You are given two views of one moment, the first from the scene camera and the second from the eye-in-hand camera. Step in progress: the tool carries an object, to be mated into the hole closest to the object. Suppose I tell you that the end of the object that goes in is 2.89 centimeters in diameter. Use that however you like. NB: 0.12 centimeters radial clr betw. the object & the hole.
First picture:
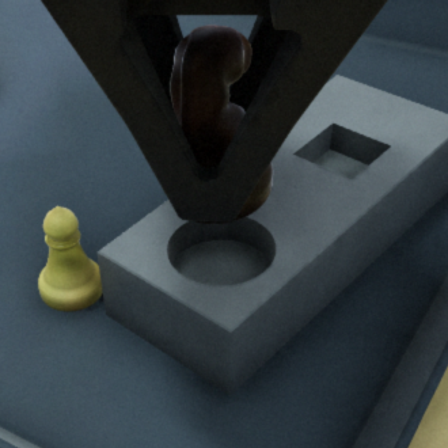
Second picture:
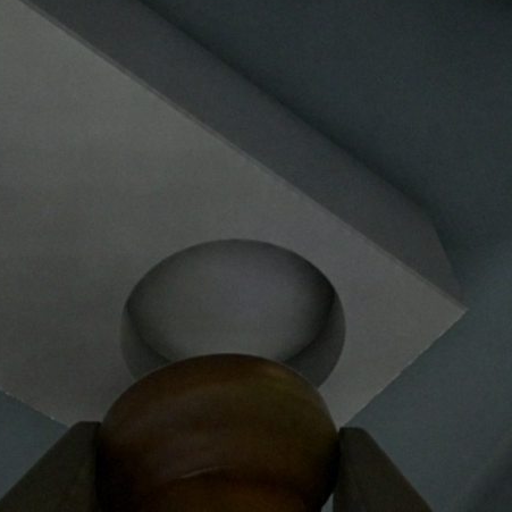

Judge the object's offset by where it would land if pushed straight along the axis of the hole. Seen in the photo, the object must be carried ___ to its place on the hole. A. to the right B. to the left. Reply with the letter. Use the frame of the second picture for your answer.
A

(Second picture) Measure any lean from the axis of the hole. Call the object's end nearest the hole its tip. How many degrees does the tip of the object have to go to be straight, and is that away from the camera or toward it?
7°, away from the camera

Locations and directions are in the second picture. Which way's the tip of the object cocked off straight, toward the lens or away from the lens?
Toward

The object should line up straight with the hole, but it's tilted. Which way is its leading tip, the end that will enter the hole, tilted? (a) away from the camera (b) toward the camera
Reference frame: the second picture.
b

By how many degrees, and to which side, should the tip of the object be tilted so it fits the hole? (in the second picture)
4° to the right

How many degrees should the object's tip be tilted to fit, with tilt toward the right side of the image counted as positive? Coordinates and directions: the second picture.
4°
